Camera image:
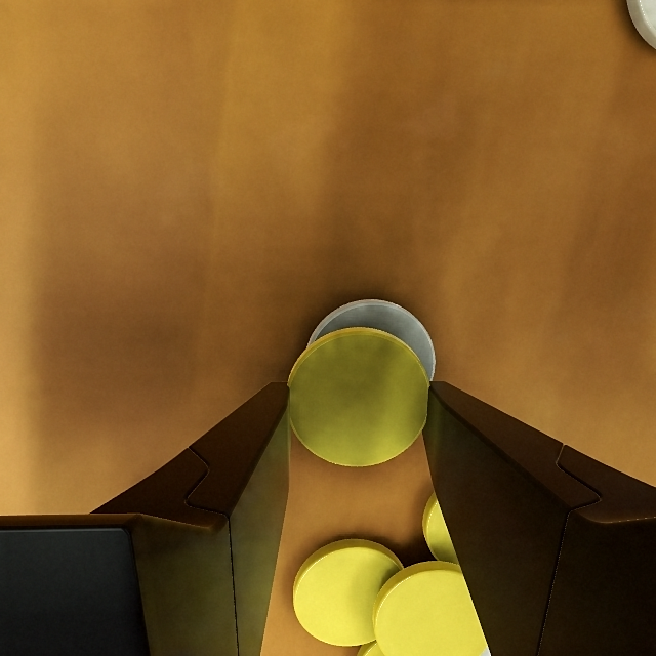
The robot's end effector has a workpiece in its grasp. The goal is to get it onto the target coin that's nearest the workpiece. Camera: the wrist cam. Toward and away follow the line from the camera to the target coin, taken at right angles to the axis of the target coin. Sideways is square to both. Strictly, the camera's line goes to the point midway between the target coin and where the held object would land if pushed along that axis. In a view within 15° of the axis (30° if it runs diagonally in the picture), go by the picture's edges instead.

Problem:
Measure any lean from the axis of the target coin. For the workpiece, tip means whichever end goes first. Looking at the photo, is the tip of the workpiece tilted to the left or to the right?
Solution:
To the right.
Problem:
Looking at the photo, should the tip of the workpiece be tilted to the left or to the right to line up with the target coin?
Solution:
To the left.
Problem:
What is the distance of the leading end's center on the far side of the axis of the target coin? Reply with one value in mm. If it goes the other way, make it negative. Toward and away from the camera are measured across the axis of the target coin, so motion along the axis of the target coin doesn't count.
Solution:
1.0
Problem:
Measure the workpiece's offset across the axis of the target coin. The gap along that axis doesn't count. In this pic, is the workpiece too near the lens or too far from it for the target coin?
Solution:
Too far
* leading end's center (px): (357, 394)
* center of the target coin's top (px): (371, 367)
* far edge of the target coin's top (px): (395, 422)
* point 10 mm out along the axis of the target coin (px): (379, 383)
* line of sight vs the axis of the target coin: 21°
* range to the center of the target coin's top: 11.5 cm
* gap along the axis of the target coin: 8.6 mm
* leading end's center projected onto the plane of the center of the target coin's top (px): (351, 380)
